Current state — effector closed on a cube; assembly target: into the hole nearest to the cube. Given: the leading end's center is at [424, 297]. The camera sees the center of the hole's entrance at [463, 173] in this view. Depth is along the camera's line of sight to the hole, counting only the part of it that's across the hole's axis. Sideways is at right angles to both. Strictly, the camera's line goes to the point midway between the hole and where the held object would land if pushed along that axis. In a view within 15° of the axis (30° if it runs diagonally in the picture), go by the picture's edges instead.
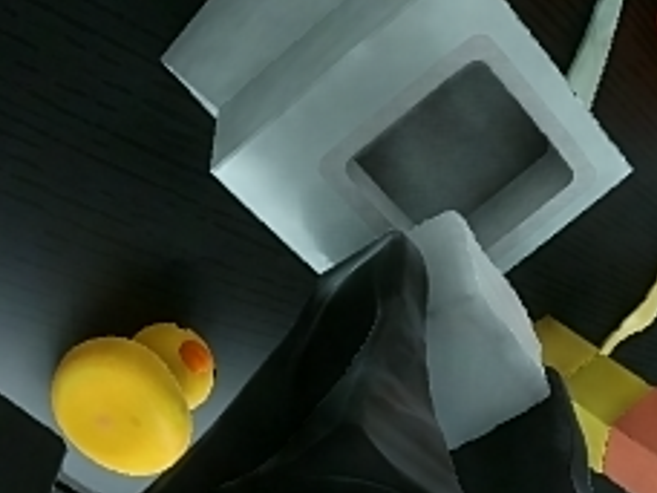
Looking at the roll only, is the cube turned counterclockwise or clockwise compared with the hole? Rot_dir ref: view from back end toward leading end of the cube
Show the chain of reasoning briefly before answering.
Across its leading end, its midline runs from [357, 333] to [493, 258]
Matched to the hole, that would run from [363, 339] to [488, 251]
So it's rolled about 7° clockwise
Answer: Clockwise
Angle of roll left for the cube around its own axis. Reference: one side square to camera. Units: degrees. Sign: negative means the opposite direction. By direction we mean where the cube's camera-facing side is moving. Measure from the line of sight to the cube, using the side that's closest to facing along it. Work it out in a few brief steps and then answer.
Across its leading end, its midline runs from [357, 333] to [493, 258]
Square to the camera, that would run from [346, 313] to [501, 280]
So it's rolled about 21° left
Answer: 21
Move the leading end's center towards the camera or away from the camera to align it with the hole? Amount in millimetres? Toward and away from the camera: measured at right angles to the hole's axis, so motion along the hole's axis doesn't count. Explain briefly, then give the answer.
Leading end at [424, 297], hole at [463, 173]
Gap along the axis ≈ 8.2 mm
Pushed straight in, it lands at [417, 276]
Its miss has a component of 77.1 px away from the camera
Scale that way ≈ 4.1 px/mm
Offset = 77.1 / 4.1 = 18.8 mm
Answer: 18.8 mm towards
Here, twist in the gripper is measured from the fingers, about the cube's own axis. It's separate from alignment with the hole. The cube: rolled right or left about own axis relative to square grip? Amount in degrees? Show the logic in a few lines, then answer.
Across its leading end, its midline runs from [357, 333] to [493, 258]
Square in the fingers, that would run from [365, 340] to [486, 250]
So it's rolled about 9° right
Answer: 9° right
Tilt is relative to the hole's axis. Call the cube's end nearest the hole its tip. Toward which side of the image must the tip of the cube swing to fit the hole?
Left
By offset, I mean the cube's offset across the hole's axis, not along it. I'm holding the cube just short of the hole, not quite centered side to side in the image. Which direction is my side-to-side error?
Leftward.
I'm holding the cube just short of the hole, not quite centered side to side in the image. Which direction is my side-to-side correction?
Rightward.
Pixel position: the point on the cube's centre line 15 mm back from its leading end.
[434, 342]
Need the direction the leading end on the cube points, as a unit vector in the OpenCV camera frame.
[-0.12, -0.42, 0.90]
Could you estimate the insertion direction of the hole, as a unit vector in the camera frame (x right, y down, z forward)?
[-0.18, -0.37, 0.91]
